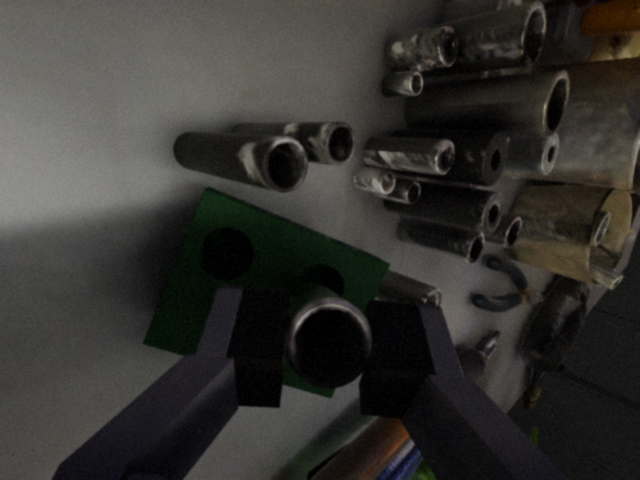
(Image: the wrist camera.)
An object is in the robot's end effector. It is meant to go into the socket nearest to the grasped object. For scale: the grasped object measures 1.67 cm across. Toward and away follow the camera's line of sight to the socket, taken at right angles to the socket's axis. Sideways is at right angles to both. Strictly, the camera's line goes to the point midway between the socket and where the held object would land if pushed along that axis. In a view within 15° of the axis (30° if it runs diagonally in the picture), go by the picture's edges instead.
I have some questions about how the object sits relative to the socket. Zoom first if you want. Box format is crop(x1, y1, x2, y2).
crop(220, 200, 440, 420)
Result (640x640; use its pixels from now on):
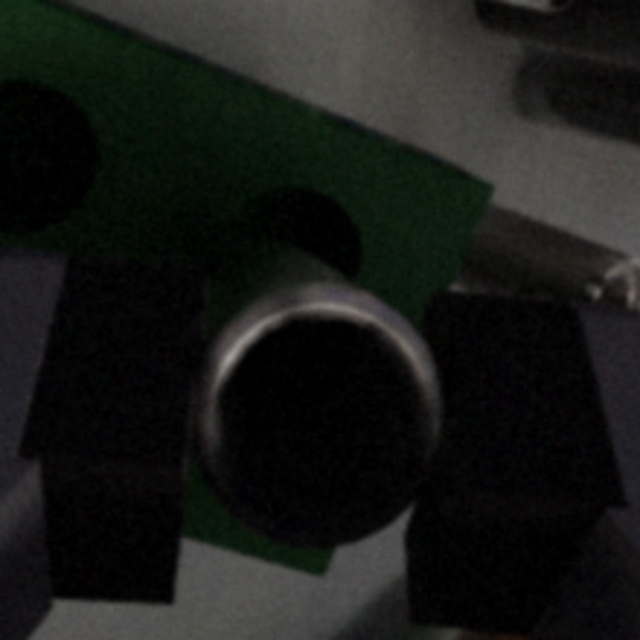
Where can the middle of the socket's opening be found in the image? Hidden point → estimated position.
(291, 259)
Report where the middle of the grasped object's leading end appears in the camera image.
(270, 308)
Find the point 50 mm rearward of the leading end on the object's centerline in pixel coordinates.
(304, 383)
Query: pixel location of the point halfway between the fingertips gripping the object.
(310, 317)
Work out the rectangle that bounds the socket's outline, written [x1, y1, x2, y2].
[217, 186, 362, 329]
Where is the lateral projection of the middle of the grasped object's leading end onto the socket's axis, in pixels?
(295, 264)
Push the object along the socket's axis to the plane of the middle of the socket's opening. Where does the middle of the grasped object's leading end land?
(266, 301)
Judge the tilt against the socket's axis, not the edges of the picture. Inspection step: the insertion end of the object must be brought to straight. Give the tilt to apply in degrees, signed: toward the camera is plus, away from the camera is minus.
15°
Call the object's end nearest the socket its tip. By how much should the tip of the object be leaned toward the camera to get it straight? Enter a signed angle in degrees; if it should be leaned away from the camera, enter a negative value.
15°
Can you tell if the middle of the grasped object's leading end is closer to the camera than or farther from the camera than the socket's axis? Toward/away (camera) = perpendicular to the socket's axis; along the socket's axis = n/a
Farther
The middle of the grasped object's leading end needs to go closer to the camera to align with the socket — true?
Yes
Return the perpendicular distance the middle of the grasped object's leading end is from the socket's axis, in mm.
6 mm
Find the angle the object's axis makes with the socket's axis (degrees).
15°
